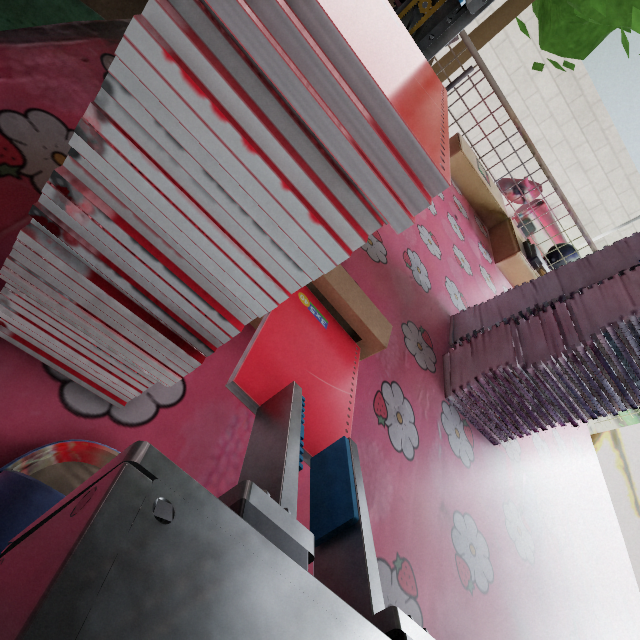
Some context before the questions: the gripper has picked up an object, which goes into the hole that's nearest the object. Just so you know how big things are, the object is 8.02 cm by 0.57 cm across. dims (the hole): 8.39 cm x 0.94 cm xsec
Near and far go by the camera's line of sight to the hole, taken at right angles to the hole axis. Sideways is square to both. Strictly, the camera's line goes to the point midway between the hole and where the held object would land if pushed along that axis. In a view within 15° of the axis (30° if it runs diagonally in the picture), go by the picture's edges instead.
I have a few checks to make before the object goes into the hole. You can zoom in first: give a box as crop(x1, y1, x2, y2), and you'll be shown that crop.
crop(150, 220, 410, 480)
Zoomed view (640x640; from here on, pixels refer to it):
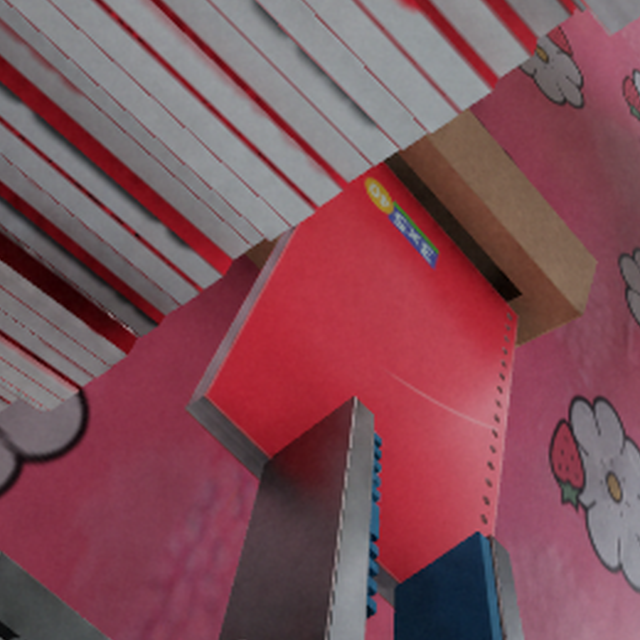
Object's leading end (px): (430, 228)
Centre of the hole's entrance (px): (425, 203)
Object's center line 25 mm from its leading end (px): (418, 270)
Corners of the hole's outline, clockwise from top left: (322, 107), (343, 91), (522, 294), (500, 306)
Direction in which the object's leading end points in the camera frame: [0.15, -0.48, 0.86]
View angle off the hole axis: 36°
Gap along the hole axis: 0.32 cm
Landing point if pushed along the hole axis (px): (433, 223)
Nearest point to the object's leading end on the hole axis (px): (422, 209)
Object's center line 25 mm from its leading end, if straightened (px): (406, 276)
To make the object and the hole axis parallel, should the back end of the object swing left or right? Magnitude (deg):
5° left
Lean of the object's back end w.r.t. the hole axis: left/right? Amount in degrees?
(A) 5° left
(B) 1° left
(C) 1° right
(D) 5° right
D
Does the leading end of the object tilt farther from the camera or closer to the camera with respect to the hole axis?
Farther
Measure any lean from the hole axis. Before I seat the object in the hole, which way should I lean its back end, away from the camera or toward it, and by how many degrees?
Away from the camera, by 9 degrees.
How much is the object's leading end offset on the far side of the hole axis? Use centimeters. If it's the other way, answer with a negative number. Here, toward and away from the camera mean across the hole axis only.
+0.51
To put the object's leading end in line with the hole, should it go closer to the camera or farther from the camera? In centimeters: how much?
0.51 cm closer
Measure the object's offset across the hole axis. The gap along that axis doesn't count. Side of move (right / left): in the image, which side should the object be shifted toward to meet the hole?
Left
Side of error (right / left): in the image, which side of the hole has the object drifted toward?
Right
